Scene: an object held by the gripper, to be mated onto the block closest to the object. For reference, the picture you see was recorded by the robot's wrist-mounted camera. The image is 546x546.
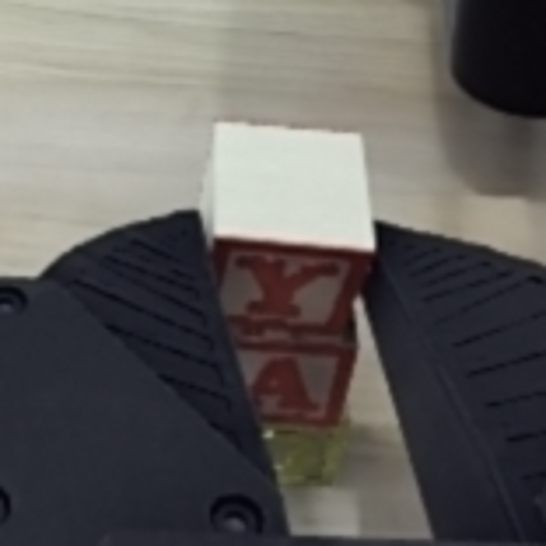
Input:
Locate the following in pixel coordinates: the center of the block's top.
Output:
(283, 285)

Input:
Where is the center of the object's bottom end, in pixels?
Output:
(265, 270)

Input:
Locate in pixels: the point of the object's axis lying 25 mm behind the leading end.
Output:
(287, 195)

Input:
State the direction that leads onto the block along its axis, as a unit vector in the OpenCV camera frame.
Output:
[0.03, 0.73, 0.69]

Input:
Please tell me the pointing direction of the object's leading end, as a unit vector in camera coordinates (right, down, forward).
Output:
[-0.02, 0.66, 0.75]

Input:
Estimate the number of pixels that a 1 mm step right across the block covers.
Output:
4.8

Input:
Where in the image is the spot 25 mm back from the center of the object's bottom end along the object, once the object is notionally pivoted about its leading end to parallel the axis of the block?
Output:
(278, 186)

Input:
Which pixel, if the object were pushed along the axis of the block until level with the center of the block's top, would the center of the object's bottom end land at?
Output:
(263, 279)

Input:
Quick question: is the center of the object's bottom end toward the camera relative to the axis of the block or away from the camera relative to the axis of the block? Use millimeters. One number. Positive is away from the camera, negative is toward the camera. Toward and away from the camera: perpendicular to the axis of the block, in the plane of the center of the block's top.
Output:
1

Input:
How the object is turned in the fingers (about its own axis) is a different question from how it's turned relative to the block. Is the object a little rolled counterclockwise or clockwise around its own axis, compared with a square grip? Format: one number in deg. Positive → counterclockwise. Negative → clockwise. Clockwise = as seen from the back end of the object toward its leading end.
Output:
-4

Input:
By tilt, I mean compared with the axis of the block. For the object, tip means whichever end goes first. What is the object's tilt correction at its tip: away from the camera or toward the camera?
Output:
The tip needs 5° toward the camera.

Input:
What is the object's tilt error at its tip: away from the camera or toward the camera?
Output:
The tip is off by 5° away from the camera.

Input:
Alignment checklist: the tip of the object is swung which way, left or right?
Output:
left

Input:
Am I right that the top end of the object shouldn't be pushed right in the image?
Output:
Yes
